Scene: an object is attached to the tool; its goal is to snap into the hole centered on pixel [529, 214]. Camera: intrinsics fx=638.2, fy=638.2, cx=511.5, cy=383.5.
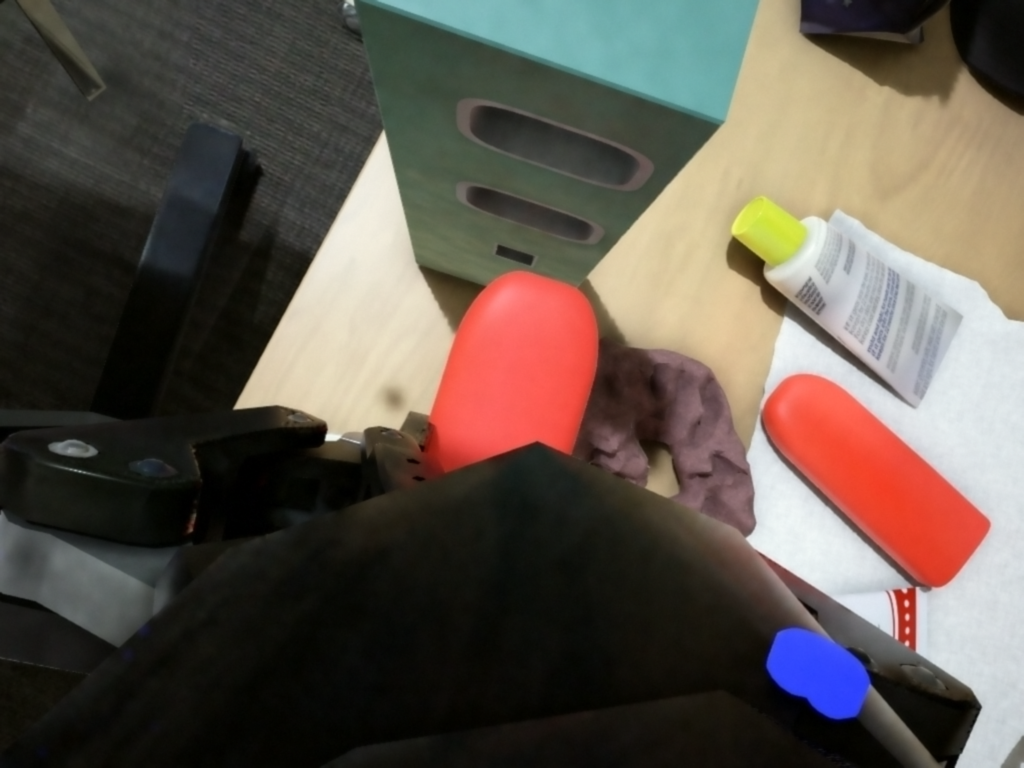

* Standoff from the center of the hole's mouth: 20.2 mm
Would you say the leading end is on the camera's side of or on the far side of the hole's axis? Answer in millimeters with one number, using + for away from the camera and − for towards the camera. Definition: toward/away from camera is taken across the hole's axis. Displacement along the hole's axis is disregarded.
-14.2
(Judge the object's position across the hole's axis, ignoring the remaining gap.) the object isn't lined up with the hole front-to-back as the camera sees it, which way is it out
forward, toward the camera
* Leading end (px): (548, 278)
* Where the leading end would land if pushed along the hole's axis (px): (570, 208)
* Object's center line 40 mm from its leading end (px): (504, 420)
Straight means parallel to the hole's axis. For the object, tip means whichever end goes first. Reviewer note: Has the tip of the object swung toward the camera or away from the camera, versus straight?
The tip has swung 13.3° toward the camera.
